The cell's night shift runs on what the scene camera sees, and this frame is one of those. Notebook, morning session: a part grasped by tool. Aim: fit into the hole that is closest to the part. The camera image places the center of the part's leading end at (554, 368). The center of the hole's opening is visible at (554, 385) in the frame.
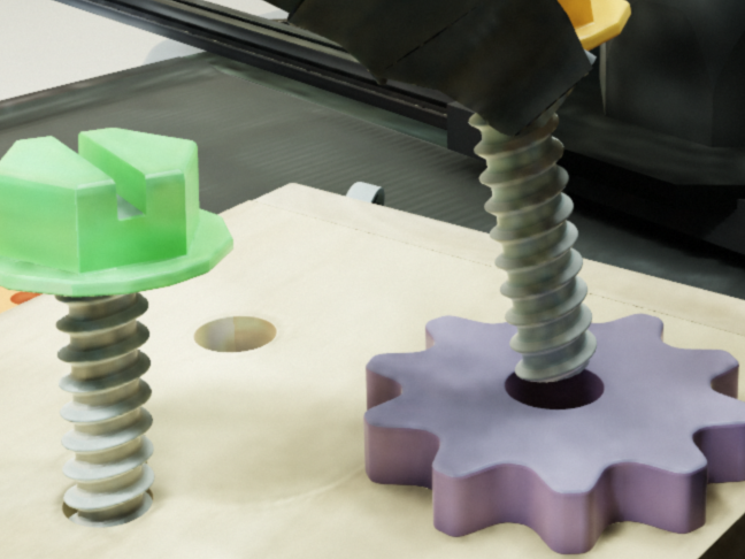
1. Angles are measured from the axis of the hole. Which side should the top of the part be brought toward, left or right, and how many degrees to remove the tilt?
Right, 9°
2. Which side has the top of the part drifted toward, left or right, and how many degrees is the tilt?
Left, 9°
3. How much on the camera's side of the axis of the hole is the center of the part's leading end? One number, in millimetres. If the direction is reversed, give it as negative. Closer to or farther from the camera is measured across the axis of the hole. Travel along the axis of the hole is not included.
0
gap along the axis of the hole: 2 mm
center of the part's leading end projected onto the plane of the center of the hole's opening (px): (554, 384)
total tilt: 9°
